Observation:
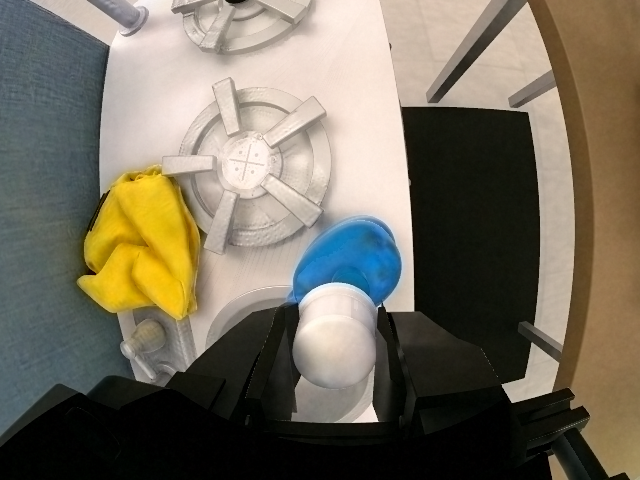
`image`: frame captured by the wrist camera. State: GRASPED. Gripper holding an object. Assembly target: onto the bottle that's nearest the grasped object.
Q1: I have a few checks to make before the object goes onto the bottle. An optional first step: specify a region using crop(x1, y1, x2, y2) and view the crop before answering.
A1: crop(270, 240, 430, 400)
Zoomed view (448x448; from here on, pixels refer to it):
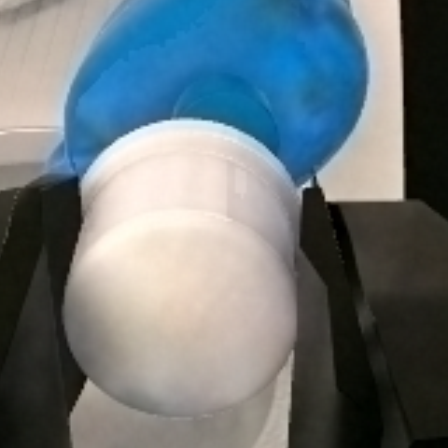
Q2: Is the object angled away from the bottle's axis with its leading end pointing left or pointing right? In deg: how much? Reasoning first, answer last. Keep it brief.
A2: Leading end at (187, 230)
20 mm back along its center line: (181, 307)
If it were straight, that would be at (181, 314)
The difference has a component of 0.7 px right
At about 11.56 px/mm, that's 0.7 / 11.56 = 0.1 mm
Its rear end leans asin(0.1 / 20) = 0° that way
=> 0 deg
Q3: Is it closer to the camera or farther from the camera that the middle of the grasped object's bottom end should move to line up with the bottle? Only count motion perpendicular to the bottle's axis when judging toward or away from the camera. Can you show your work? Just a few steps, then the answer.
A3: Leading end at (187, 230), bottle at (224, 144)
Gap along the axis ≈ 25.6 mm
Pushed straight on, it lands at (191, 162)
Its miss has a component of 17.0 px farther from the camera
Scale that way ≈ 6.86 px/mm
Offset = 17.0 / 6.86 = 2.5 mm
=> closer
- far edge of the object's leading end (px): (187, 333)
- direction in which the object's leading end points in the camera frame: [0.08, -0.06, 0.99]
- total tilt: 2 deg
